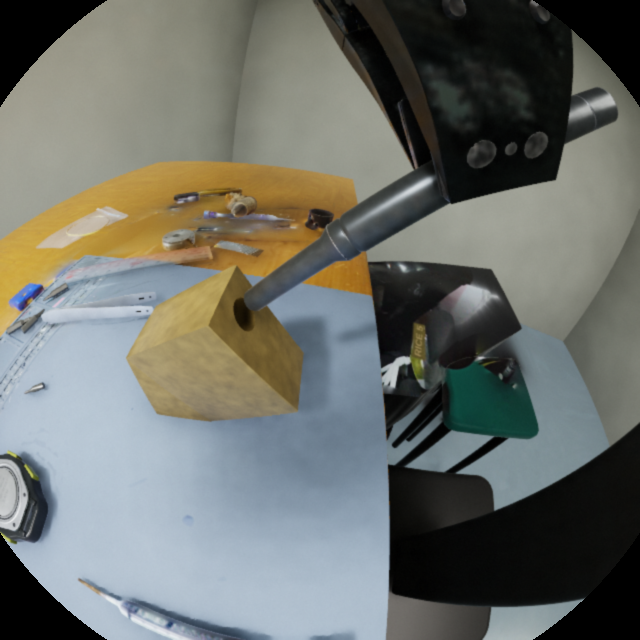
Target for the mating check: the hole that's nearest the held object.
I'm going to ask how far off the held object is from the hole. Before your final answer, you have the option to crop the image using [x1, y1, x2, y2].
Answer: [200, 190, 400, 390]
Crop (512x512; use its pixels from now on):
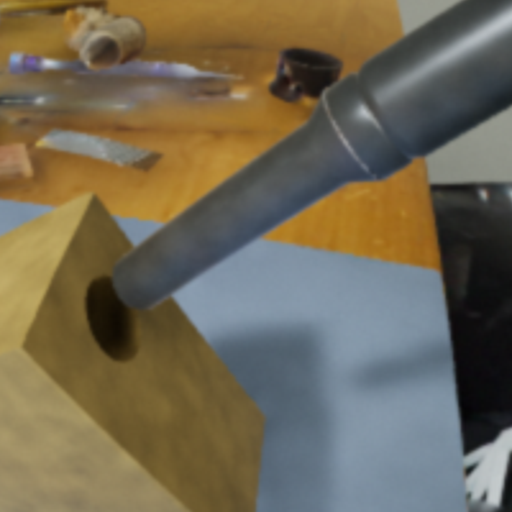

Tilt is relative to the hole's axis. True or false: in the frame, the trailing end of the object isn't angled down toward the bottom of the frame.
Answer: True

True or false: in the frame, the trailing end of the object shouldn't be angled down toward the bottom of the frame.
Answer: False

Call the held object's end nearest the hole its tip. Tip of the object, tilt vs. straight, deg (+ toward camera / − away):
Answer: -7°

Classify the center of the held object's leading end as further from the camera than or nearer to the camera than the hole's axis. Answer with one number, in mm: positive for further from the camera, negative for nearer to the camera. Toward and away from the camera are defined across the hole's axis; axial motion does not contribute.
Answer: -3.1
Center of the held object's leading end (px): (129, 287)
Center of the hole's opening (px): (114, 318)
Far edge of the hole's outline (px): (136, 309)
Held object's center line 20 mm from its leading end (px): (263, 194)
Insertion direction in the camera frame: [-0.91, 0.27, 0.32]
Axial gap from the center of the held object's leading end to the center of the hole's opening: 5.4 mm
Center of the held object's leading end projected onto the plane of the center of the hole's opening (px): (93, 301)
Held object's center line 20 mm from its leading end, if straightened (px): (289, 230)
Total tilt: 14 deg
